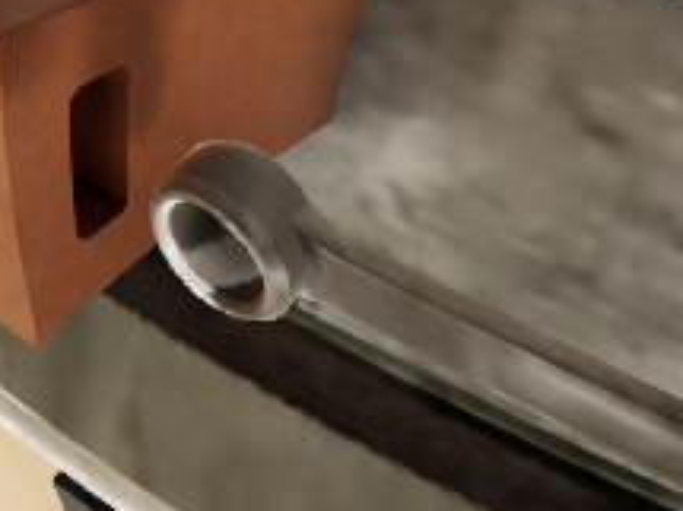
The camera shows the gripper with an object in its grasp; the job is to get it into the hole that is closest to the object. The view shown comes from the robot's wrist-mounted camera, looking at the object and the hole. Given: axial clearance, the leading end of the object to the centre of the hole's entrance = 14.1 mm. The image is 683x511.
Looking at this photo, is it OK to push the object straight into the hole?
No. Turn the object 12° clockwise, as seen from its back end. Then slide it straight in.
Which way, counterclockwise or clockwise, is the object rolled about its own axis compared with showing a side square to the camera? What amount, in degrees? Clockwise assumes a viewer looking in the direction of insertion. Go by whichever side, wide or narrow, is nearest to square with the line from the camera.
33° clockwise
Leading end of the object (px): [169, 198]
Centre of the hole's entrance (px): [100, 156]
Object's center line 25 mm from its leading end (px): [324, 281]
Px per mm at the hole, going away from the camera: 4.5
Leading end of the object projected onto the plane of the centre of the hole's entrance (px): [99, 159]
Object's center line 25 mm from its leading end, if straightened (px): [323, 283]
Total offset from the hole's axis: 0.5 mm
